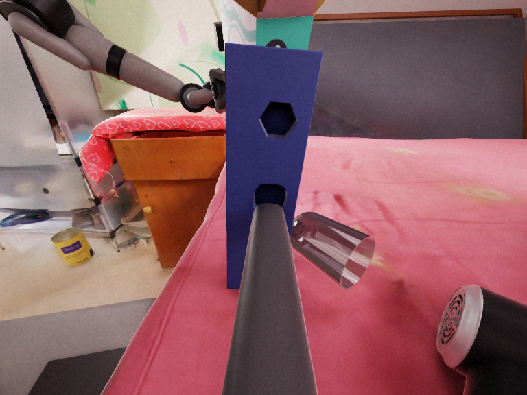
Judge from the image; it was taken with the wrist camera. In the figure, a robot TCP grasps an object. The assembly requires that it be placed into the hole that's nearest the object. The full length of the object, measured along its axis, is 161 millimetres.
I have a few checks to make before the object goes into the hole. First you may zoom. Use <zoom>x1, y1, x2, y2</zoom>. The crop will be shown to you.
<zoom>120, 95, 420, 395</zoom>
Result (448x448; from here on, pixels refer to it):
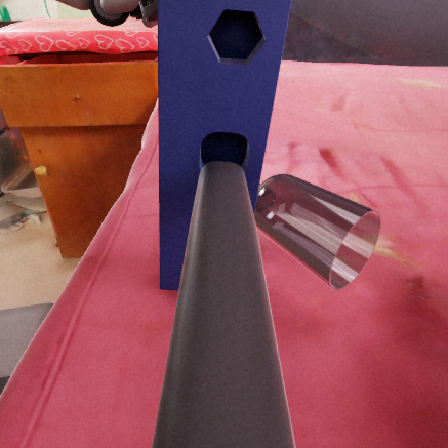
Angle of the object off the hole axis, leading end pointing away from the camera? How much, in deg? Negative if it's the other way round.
14
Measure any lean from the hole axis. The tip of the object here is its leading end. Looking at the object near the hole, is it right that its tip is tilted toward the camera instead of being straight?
No
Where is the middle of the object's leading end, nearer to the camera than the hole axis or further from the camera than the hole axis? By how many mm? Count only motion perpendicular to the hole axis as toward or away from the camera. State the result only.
Further, 8.1 mm
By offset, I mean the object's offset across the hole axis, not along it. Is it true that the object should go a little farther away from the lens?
No
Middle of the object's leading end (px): x=221, y=187
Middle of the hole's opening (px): x=224, y=158
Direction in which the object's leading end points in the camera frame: [0.02, -0.25, 0.97]
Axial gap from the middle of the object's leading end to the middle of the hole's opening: 12.1 mm
